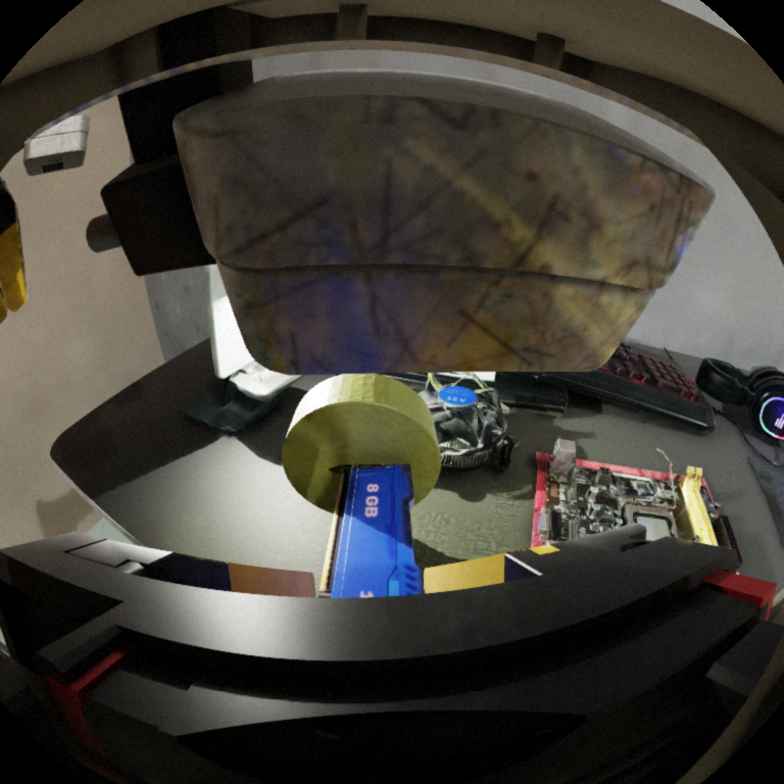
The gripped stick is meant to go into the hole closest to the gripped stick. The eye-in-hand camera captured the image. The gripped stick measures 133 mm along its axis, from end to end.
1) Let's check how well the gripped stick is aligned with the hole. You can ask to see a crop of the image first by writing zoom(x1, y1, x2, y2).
zoom(250, 340, 550, 640)
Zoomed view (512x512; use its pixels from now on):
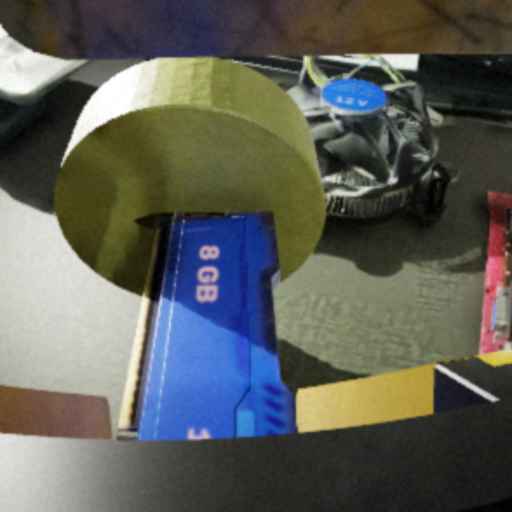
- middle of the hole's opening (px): [188, 221]
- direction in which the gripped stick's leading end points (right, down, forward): [-0.01, -0.33, 0.95]
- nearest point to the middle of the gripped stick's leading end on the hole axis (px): [187, 235]
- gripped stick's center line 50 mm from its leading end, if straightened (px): [212, 362]
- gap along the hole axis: 6.0 mm
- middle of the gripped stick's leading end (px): [215, 217]
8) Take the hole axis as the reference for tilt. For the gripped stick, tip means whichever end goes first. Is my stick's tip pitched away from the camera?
Yes.
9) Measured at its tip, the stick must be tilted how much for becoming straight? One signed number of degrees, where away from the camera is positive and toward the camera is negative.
-11°
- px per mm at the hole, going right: 3.2
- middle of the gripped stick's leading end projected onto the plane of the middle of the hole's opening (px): [216, 204]
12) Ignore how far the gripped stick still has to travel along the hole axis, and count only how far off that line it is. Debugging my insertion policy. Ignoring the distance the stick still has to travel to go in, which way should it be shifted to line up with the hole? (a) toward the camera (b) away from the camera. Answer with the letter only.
b
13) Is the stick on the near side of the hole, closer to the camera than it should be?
Yes
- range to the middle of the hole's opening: 18.2 cm
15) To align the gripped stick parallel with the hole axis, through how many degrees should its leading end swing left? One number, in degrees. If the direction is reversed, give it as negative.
1
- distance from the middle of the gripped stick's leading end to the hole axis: 11.3 mm
